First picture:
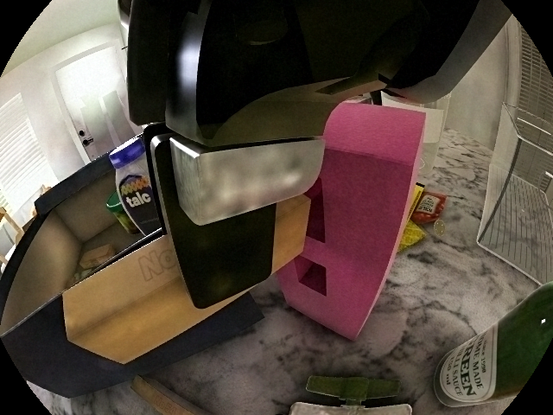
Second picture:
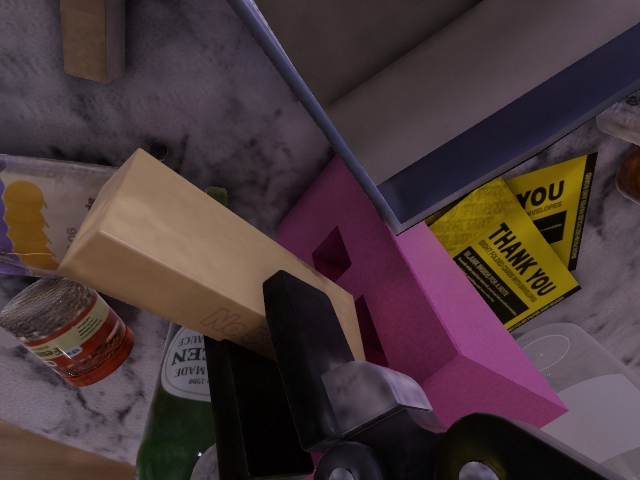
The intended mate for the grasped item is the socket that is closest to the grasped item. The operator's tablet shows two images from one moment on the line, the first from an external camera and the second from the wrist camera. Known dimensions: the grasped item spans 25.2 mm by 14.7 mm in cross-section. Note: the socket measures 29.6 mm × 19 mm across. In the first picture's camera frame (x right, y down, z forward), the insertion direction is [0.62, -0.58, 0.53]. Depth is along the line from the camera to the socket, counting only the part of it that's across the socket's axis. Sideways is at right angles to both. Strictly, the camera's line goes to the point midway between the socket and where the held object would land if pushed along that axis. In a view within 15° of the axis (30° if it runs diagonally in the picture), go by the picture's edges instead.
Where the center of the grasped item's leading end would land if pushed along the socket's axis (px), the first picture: (301, 207)
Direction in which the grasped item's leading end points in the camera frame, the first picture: [0.76, -0.43, 0.49]
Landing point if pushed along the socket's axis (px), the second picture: (354, 344)
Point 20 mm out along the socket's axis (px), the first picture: (264, 244)

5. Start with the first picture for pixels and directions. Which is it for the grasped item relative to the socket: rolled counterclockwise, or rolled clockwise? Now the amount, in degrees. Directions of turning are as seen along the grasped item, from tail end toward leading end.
Clockwise, 10°

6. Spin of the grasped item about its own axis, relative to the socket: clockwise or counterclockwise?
Clockwise
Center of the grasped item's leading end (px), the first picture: (292, 216)
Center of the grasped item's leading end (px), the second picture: (341, 338)
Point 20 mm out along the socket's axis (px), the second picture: (305, 322)

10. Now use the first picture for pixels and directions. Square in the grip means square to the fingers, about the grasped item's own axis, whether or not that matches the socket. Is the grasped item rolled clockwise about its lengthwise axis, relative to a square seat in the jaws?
Yes
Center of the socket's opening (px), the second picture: (354, 344)

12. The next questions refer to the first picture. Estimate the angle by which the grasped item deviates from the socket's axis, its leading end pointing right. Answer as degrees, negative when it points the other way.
12

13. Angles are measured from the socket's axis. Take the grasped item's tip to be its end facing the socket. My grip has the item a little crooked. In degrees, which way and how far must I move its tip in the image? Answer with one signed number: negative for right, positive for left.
12°
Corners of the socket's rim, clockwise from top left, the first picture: (273, 166), (321, 178), (325, 243), (286, 227)
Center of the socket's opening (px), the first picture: (301, 207)
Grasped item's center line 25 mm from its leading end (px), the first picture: (230, 254)
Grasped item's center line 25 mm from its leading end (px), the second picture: (285, 307)
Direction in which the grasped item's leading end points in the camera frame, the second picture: [0.64, 0.50, 0.59]

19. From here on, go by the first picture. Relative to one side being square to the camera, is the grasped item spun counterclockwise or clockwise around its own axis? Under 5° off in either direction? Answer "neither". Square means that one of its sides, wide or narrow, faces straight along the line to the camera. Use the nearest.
Counterclockwise

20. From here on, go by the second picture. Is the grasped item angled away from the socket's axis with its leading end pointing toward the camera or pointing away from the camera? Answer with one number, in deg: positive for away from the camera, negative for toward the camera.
11

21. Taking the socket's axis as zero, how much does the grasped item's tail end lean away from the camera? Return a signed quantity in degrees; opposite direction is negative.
-11
